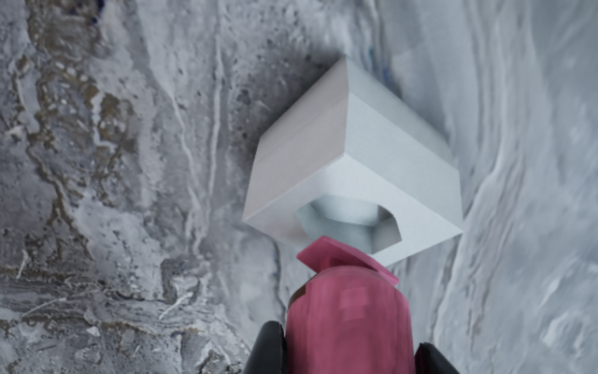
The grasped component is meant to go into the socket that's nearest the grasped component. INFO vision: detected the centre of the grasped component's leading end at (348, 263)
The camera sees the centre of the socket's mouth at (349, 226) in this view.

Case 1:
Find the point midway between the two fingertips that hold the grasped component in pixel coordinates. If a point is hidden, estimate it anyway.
(345, 352)
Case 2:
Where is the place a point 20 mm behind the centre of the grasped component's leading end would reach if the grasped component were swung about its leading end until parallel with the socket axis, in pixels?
(344, 328)
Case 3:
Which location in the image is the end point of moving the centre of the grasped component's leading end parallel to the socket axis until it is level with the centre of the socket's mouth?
(351, 226)
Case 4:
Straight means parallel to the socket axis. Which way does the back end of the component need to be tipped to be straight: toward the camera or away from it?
The back end needs to be tipped away from the camera.
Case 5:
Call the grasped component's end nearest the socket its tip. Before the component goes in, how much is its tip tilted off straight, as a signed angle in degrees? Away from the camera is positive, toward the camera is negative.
+7.4°
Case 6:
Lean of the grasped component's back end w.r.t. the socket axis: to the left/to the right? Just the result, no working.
Right
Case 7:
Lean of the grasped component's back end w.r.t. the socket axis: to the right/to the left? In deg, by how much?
2.6 degrees right
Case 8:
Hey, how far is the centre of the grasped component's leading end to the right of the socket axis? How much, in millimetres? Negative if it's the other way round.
1
